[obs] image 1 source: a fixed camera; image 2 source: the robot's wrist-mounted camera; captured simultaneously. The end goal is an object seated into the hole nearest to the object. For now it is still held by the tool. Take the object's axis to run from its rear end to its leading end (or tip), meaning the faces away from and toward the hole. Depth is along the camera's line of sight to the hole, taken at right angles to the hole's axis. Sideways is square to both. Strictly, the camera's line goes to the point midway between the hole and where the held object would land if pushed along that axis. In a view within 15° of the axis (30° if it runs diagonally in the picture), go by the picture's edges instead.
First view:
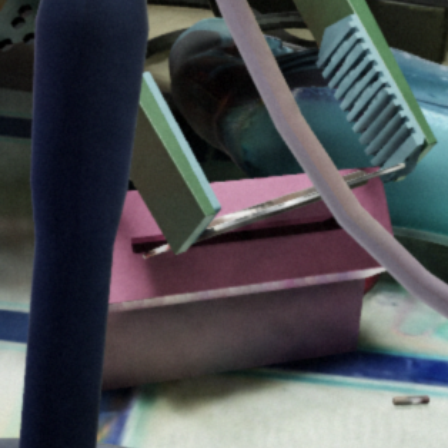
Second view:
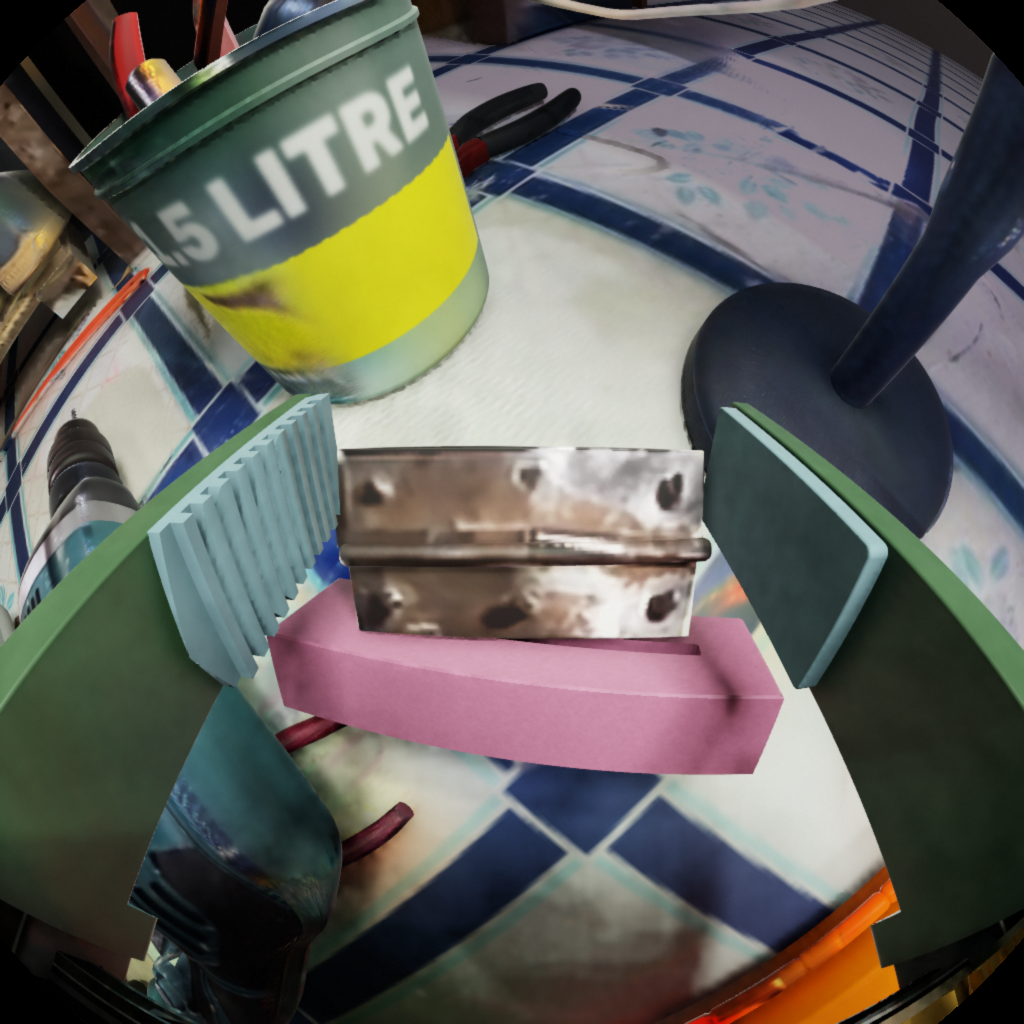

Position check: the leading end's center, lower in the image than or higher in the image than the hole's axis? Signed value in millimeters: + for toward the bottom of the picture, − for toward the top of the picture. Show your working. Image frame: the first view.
Leading end at [240, 224], hole at [241, 233]
Gap along the axis ≈ 0.9 mm
Pushed straight in, it lands at [239, 224]
Its miss has a component of 8.5 px toward the top of the picture
Scale that way ≈ 3.29 px/mm
Offset = 8.5 / 3.29 = 2.6 mm
=> -2.6
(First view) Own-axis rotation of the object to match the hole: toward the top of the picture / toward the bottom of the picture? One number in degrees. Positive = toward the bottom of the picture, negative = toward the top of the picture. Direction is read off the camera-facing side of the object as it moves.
-10
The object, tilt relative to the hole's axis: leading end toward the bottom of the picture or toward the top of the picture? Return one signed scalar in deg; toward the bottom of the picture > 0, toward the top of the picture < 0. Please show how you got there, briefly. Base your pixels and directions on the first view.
Leading end at [240, 224]
30 mm back along its center line: [290, 203]
If it were straight, that would be at [289, 202]
The difference has a component of 1.2 px toward the bottom of the picture
At about 3.42 px/mm, that's 1.2 / 3.42 = 0.4 mm
Its rear end leans asin(0.4 / 30) = 1° that way, so its leading end points toward the top of the picture
=> -1
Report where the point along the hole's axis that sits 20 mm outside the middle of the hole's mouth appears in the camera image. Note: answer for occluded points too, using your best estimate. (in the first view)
[273, 219]
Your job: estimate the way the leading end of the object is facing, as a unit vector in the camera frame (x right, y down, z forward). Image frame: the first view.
[-0.56, 0.20, 0.80]
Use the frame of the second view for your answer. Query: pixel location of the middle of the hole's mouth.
[526, 635]
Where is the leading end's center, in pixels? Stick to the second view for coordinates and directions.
[525, 638]
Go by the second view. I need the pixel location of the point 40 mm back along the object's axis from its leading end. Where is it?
[533, 442]
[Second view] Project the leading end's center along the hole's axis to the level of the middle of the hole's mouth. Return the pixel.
[525, 642]
